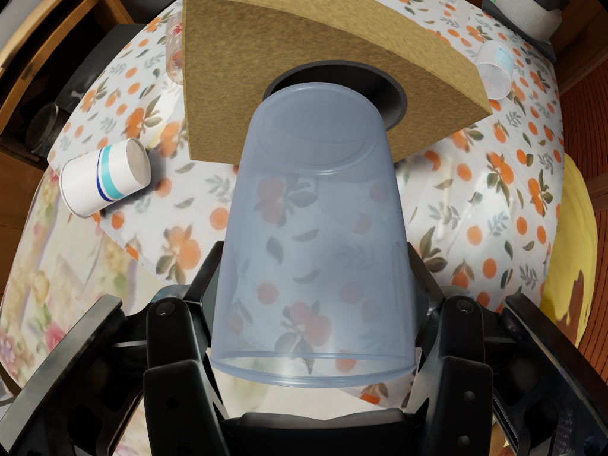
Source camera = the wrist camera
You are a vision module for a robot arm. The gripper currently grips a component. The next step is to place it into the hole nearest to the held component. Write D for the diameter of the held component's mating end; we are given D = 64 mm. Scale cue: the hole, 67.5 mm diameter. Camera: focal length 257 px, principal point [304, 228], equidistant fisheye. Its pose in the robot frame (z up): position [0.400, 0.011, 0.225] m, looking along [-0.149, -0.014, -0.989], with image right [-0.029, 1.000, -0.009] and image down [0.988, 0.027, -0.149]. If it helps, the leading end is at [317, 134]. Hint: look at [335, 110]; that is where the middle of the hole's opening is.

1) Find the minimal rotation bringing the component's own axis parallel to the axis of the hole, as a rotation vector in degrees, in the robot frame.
[0, 15, 0]

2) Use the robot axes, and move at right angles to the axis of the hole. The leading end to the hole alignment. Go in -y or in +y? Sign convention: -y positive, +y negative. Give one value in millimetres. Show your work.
Move right ≈ 8.8 mm, along [0.00, 1.00, 0.07]
Move away from the camera ≈ 3.1 mm, along [0.00, 0.07, -1.00]
y: 8.8 × 1.0 + 3.1 × 0.07 = 9.0 mm
So: -9.0

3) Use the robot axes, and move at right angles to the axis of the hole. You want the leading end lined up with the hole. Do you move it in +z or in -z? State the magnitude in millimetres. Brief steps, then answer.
Move right ≈ 8.8 mm, along [0.00, 1.00, 0.07]
Move away from the camera ≈ 3.1 mm, along [0.00, 0.07, -1.00]
z: 8.8 × 0.07 + 3.1 × -1.0 = -2.5 mm
So: -z, 2.5 mm

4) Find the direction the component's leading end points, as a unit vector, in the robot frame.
[-0.97, 0.00, -0.25]

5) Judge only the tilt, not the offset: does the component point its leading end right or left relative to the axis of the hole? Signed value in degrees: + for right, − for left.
-1

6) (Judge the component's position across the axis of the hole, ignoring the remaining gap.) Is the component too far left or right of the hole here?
left

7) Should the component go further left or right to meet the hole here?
right

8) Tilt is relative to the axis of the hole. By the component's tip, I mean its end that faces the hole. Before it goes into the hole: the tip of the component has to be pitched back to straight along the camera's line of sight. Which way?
Toward the lens

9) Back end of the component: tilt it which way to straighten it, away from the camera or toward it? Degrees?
Away from the camera, 15°

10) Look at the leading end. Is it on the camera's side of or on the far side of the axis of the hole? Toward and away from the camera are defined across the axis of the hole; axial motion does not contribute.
camera's side

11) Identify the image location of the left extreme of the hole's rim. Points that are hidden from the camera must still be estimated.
[269, 112]

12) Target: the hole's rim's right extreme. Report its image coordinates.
[400, 113]

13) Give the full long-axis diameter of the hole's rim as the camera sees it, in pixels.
134 px

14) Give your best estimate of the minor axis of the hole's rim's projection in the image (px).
77 px

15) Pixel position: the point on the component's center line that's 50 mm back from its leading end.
[316, 233]

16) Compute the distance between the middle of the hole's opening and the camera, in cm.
13.4 cm

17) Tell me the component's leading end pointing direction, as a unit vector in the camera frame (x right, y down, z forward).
[0.03, -0.92, 0.39]

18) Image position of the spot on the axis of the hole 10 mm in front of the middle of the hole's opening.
[335, 127]

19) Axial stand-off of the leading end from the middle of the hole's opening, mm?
15.9 mm

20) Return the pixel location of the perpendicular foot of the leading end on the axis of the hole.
[335, 137]

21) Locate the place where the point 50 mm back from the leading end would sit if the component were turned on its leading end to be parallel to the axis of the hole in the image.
[315, 240]

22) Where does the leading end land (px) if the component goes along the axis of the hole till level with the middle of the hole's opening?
[317, 107]

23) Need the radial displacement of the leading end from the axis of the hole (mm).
9.4 mm
